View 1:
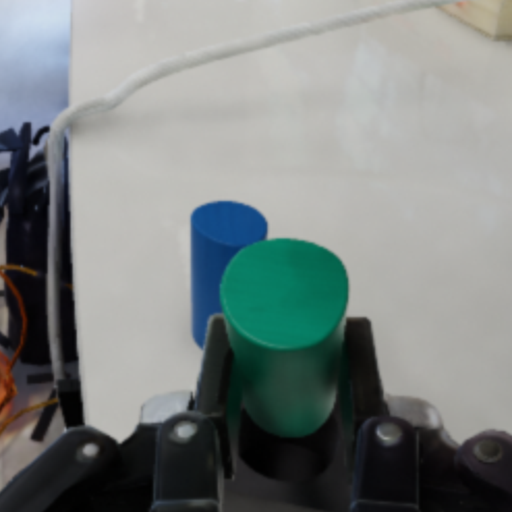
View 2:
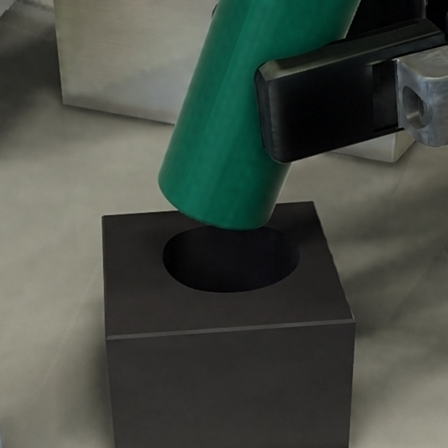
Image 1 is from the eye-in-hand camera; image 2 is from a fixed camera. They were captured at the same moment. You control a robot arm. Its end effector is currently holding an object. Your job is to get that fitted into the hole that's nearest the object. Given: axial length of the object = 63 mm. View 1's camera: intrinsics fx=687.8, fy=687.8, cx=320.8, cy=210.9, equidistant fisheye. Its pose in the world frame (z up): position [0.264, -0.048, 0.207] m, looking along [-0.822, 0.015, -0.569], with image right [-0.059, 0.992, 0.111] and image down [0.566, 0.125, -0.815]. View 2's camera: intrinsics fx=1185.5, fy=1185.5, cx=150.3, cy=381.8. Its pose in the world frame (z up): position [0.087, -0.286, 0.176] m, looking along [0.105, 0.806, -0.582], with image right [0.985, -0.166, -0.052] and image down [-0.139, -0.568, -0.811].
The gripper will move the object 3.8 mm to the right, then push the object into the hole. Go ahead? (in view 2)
Not yet. Tilt the object's upper end 20 degrees to the left, pivoting on its lower end. Then make that move, and push it straight in.
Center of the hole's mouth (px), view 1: (287, 435)
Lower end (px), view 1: (289, 392)
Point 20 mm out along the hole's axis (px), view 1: (292, 394)
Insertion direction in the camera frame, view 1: [-0.11, 0.81, 0.57]
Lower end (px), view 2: (212, 198)
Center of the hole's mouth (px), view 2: (229, 255)
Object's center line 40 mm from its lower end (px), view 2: (275, 33)
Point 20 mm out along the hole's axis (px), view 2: (228, 178)
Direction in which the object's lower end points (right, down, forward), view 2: [-0.30, 0.77, 0.56]
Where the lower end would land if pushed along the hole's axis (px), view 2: (213, 259)
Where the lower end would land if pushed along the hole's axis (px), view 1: (285, 425)
